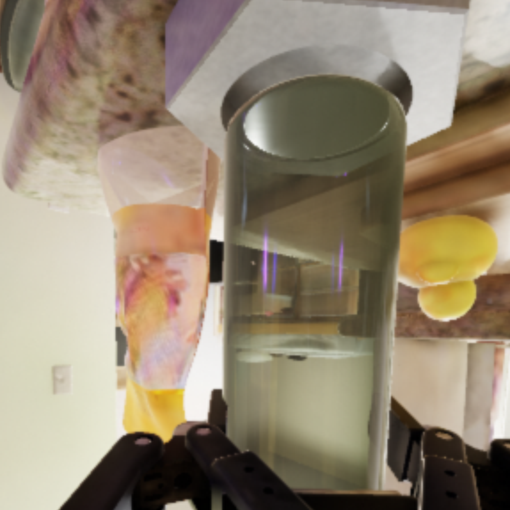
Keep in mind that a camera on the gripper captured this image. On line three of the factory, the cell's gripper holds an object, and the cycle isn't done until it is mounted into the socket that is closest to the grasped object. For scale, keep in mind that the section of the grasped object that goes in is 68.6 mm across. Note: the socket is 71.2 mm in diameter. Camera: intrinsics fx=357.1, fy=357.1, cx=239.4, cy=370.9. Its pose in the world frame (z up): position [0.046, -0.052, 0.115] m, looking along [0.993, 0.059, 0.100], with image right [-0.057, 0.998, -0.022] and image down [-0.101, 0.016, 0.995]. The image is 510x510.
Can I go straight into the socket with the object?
Yes. It's lined up and straight, so slide it straight in.
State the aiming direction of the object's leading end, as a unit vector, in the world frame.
[-0.02, -0.01, -1.00]
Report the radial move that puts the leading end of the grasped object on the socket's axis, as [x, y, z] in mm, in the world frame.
[0.0, -0.2, 0.0]
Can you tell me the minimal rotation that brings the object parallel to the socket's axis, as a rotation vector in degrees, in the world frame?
[1, -1, 0]
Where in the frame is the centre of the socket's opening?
(311, 118)
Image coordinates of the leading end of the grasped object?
(312, 125)
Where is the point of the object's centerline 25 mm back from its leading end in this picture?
(309, 192)
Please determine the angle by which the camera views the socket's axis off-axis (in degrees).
61
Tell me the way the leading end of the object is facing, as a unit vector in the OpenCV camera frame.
[0.01, -0.99, -0.12]
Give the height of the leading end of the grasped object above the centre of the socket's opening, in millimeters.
2.7
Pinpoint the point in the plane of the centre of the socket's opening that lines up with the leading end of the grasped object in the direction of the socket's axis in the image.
(312, 118)
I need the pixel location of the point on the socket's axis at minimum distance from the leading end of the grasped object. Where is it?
(311, 125)
